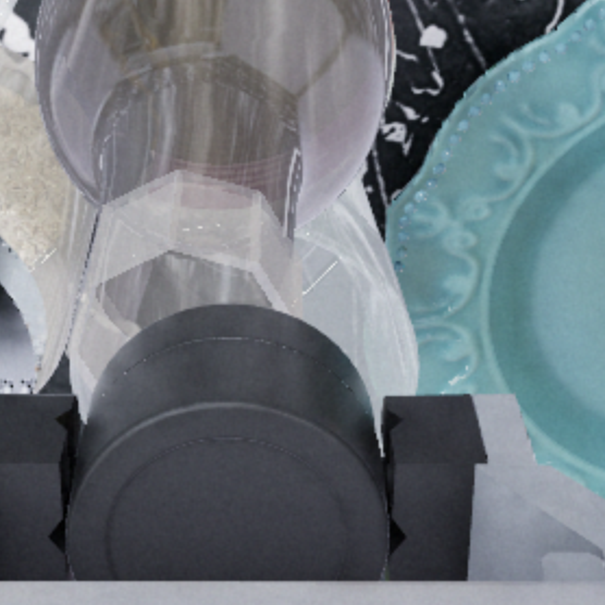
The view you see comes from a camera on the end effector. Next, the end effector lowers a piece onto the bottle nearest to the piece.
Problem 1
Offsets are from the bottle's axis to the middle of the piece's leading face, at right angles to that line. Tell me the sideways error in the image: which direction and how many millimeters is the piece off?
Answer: Right, 6.4 mm
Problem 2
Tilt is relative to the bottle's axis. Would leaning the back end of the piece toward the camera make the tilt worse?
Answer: Yes
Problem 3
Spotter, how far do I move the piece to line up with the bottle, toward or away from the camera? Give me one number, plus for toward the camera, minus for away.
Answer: +2.3 mm
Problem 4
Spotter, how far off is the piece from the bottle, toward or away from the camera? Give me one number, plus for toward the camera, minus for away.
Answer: -2.3 mm
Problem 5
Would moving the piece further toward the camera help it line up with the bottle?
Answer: Yes
